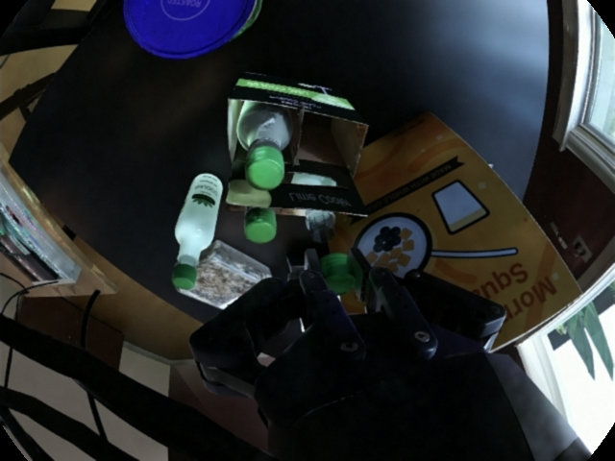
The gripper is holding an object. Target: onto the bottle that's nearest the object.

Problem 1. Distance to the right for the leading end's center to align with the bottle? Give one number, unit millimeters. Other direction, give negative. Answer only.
-2.7
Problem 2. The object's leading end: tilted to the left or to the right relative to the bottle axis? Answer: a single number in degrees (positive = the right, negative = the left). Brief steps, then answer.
Leading end at (333, 265)
10 mm back along its center line: (336, 276)
If it were straight, that would be at (336, 277)
The difference has a component of 0.2 px to the left
At about 1.53 px/mm, that's 0.2 / 1.53 = 0.1 mm
Its rear end leans asin(0.1 / 10) = 1° that way, so its leading end points to the right
Answer: 1
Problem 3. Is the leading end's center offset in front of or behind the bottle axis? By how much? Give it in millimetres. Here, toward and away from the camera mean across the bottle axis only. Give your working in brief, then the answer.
Leading end at (333, 265), bottle at (323, 235)
Gap along the axis ≈ 37.9 mm
Pushed straight on, it lands at (324, 225)
Its miss has a component of 9.3 px toward the viewer
Scale that way ≈ 0.85 px/mm
Offset = 9.3 / 0.85 = 10.9 mm
Answer: 10.9 mm in front
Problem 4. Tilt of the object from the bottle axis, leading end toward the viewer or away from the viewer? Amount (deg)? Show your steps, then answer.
Leading end at (333, 265)
10 mm back along its center line: (336, 276)
If it were straight, that would be at (336, 277)
The difference has a component of 0.7 px toward the viewer
At about 0.79 px/mm, that's 0.7 / 0.79 = 0.9 mm
Its rear end leans asin(0.9 / 10) = 5° that way, so its leading end points away from the viewer
Answer: 5° away
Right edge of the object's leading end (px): (352, 261)
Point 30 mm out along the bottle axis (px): (329, 265)
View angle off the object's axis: 51°
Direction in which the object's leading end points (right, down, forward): [-0.08, -0.67, 0.74]
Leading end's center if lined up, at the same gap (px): (331, 274)
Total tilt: 5°
